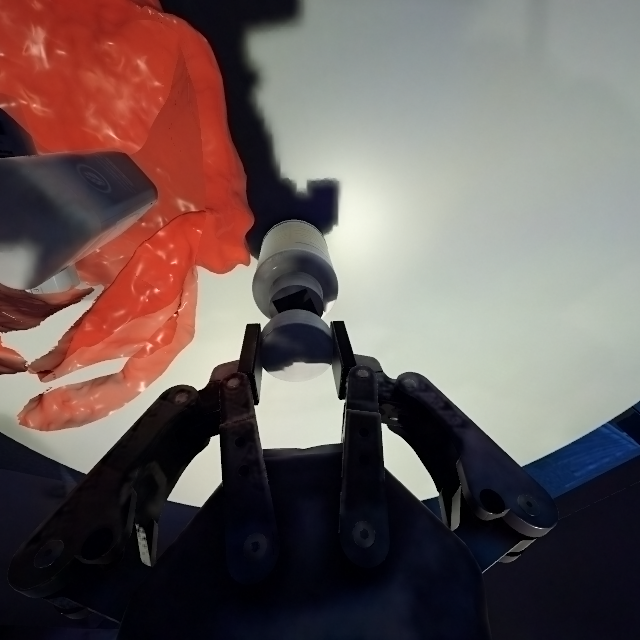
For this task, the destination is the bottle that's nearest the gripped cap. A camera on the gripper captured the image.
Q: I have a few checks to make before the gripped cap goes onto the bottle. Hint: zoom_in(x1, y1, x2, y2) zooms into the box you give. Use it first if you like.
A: zoom_in(220, 270, 350, 400)
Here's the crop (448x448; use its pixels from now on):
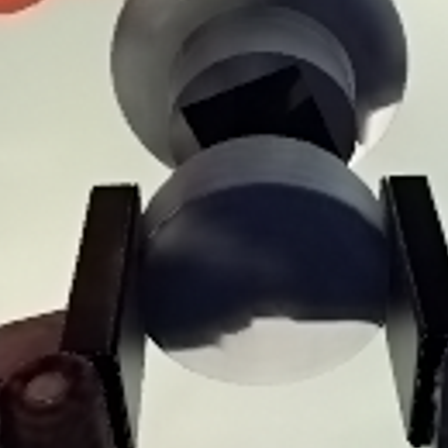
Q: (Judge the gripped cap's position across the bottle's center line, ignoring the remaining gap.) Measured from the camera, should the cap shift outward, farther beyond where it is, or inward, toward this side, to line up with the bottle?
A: Inward
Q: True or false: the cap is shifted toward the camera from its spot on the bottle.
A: False
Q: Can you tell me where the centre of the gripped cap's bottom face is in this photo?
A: (263, 230)
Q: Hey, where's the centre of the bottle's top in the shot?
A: (263, 136)
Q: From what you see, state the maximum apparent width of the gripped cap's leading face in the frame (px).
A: 223 px
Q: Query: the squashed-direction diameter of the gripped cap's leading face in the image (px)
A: 178 px
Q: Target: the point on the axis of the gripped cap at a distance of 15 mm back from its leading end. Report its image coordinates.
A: (265, 290)
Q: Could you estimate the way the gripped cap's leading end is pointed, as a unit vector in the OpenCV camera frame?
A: [-0.09, -0.55, 0.83]
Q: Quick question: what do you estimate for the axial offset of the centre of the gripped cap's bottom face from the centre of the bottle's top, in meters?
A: 0.0132 m
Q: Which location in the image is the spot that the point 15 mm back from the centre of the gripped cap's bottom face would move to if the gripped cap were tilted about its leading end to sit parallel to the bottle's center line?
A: (265, 291)
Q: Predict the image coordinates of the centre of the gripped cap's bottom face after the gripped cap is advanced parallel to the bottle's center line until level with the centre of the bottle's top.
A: (262, 184)
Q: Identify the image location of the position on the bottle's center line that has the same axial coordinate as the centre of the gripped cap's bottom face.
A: (264, 180)
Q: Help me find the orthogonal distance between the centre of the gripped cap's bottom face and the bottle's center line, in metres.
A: 0.0100 m
